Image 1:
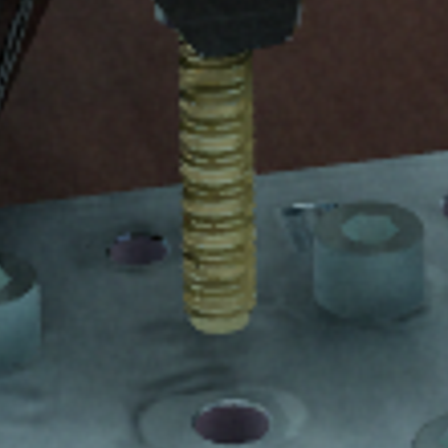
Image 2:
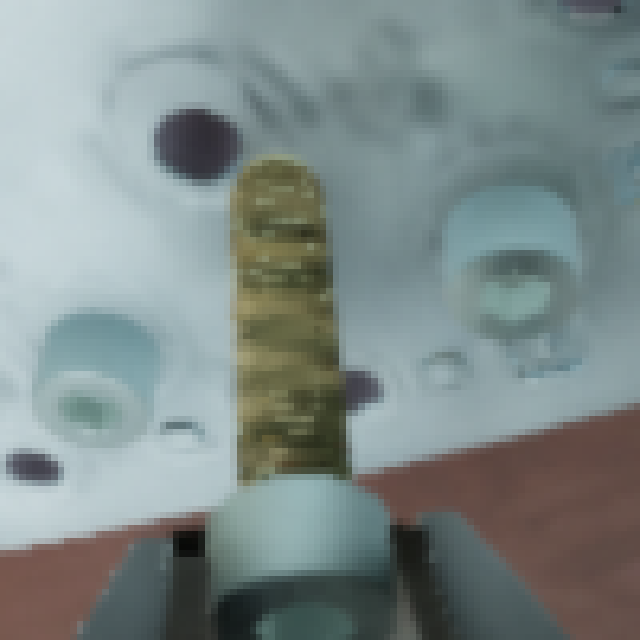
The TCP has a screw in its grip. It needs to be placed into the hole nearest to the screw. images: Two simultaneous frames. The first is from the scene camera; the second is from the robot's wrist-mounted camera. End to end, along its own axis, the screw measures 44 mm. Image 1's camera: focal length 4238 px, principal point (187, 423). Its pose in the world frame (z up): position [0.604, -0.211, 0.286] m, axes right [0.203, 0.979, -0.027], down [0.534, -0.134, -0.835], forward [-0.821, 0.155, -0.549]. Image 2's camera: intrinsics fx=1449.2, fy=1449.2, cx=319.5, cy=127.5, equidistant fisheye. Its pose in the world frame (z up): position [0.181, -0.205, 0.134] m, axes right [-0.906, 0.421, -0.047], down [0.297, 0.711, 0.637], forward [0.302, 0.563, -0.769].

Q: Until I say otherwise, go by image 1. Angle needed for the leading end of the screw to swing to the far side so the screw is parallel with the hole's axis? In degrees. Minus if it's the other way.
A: 6
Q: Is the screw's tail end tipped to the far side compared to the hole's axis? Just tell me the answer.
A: Yes
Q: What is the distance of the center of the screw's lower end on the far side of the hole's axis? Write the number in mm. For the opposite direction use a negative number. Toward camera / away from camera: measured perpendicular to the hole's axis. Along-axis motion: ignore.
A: 8.4
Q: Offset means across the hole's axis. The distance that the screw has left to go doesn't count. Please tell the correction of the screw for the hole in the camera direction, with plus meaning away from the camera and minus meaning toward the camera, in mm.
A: -8.4 mm
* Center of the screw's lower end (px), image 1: (218, 321)
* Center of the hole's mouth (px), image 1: (232, 422)
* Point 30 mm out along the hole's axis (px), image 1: (226, 180)
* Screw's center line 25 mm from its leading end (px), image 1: (215, 107)
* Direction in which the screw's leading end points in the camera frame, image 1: [0.02, 0.89, 0.45]
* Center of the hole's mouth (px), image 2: (197, 146)
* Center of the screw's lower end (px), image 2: (278, 179)
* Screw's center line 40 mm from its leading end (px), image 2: (304, 582)
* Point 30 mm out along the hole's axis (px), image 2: (153, 405)
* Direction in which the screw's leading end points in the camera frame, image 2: [-0.06, -0.63, 0.78]
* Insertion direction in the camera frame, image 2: [0.05, -0.64, 0.77]
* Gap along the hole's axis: 7.7 mm
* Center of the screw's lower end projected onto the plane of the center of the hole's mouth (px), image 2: (284, 122)
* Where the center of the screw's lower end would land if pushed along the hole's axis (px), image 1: (220, 380)
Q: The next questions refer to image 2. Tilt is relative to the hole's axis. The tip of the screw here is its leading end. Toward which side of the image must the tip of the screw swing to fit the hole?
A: Right
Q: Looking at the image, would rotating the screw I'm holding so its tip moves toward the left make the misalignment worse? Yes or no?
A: Yes
